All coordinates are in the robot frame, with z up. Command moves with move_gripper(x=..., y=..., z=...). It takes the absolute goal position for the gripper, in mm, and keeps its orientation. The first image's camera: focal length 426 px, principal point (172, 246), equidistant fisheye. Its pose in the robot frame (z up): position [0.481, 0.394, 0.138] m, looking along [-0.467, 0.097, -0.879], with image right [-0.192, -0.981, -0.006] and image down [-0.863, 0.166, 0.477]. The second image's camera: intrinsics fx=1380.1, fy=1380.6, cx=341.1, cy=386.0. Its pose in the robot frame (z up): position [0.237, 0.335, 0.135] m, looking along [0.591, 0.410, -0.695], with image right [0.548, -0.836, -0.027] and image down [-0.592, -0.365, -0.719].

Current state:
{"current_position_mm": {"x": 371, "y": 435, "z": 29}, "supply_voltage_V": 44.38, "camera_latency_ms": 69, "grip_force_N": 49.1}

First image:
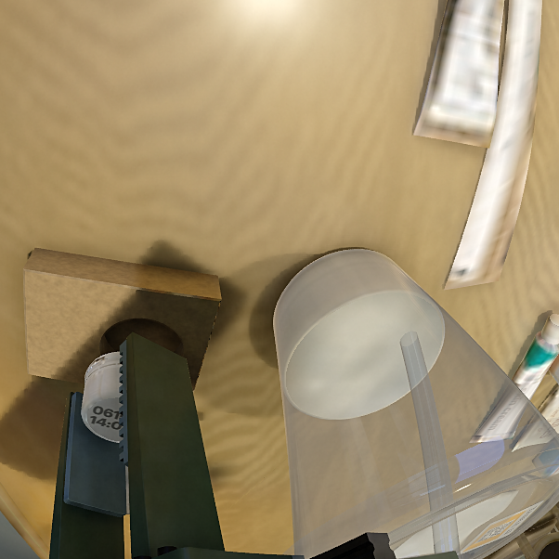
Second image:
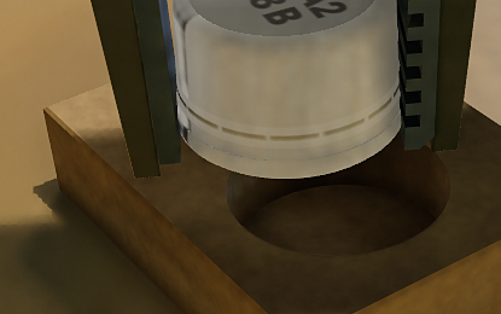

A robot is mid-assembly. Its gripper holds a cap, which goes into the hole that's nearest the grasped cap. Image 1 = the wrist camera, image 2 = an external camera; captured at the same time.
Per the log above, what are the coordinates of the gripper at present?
{"x": 371, "y": 435, "z": 29}
